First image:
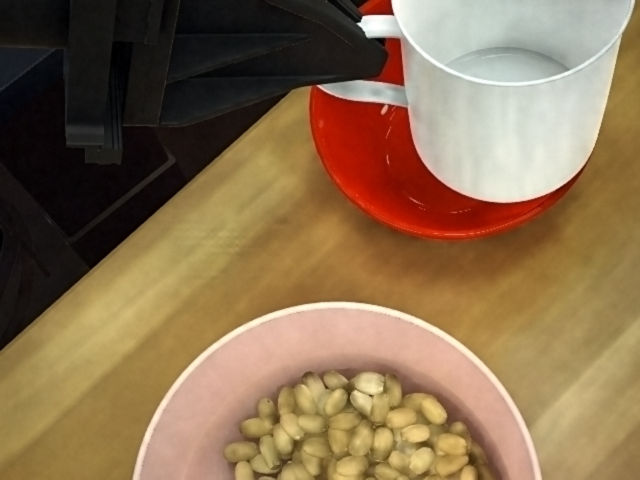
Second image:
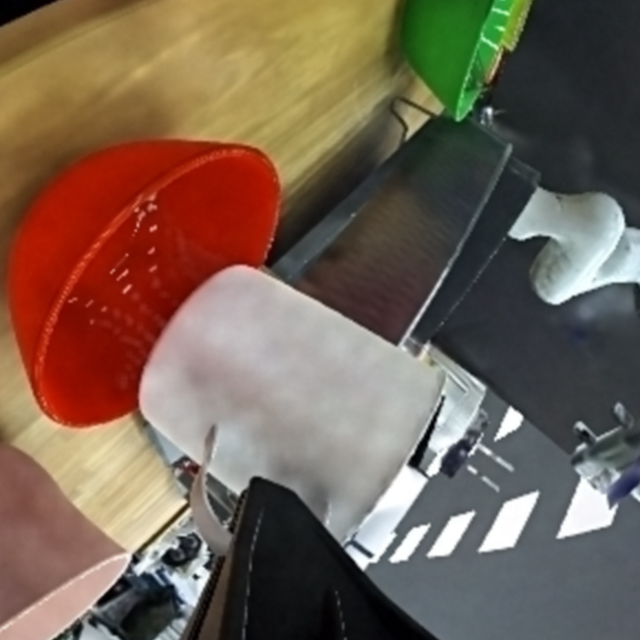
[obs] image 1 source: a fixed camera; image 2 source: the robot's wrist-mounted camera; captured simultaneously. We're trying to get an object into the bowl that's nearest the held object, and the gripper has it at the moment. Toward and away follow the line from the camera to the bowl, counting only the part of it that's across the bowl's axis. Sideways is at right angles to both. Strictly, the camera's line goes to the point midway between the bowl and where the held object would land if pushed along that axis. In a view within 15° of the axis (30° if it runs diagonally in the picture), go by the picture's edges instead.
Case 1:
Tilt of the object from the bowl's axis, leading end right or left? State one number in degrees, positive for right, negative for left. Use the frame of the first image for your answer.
1.1
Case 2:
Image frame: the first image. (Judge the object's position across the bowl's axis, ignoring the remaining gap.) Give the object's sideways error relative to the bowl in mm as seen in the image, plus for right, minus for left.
+19.3 mm
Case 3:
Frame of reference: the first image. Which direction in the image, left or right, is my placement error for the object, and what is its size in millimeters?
Right, 19.3 mm
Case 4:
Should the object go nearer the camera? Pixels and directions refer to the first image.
No
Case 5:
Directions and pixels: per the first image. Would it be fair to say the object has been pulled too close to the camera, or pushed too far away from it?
pulled
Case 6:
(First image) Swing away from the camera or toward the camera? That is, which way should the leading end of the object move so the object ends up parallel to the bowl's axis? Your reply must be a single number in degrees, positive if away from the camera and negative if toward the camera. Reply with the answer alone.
5.7
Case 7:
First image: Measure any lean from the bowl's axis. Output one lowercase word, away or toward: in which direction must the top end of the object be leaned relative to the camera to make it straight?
toward
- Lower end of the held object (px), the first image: (503, 125)
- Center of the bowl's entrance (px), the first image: (452, 101)
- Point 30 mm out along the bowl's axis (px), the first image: (452, 61)
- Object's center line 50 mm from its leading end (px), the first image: (508, 44)
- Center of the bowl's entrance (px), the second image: (174, 302)
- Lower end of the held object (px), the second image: (198, 343)
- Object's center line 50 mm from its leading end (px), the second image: (312, 419)
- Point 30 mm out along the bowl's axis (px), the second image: (244, 358)
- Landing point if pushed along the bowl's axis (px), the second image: (183, 331)
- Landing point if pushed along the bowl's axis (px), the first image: (502, 134)
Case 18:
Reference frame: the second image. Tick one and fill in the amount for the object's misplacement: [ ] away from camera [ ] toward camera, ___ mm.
Away from camera, 22.7 mm
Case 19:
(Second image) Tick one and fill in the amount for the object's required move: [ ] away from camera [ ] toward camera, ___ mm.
Toward camera, 22.7 mm
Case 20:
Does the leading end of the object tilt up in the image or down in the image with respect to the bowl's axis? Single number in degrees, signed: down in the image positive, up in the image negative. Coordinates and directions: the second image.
5.0
